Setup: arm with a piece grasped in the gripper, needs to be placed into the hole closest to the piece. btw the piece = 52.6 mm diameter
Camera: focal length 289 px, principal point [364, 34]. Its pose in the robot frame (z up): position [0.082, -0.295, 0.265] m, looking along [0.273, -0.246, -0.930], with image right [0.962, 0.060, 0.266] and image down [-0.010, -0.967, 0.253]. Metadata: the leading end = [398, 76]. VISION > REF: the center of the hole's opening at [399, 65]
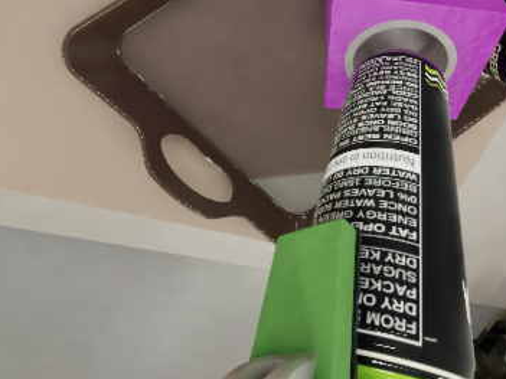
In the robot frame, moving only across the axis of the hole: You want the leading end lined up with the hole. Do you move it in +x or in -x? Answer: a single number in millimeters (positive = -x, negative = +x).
-0.6
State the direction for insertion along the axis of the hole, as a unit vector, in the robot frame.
[0.24, 0.41, -0.88]
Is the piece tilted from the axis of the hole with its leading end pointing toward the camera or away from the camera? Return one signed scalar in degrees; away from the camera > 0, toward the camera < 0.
3
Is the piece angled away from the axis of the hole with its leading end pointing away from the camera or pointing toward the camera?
Away
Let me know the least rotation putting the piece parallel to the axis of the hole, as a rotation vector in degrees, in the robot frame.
[0, 7, 3]
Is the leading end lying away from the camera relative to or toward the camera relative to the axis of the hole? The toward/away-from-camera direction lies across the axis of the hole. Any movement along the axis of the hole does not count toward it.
Away
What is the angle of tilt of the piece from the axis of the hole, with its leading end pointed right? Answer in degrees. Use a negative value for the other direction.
7
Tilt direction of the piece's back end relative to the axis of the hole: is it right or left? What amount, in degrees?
Left, 7 degrees
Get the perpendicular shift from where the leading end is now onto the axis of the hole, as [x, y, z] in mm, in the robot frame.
[0.6, 3.1, 1.6]
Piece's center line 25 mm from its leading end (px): [395, 111]
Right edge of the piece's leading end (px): [437, 76]
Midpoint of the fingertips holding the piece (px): [373, 259]
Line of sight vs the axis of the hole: 45 degrees
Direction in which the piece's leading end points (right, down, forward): [0.15, -0.60, 0.79]
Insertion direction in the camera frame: [0.02, -0.62, 0.78]
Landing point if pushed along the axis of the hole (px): [397, 69]
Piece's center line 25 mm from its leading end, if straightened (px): [401, 112]
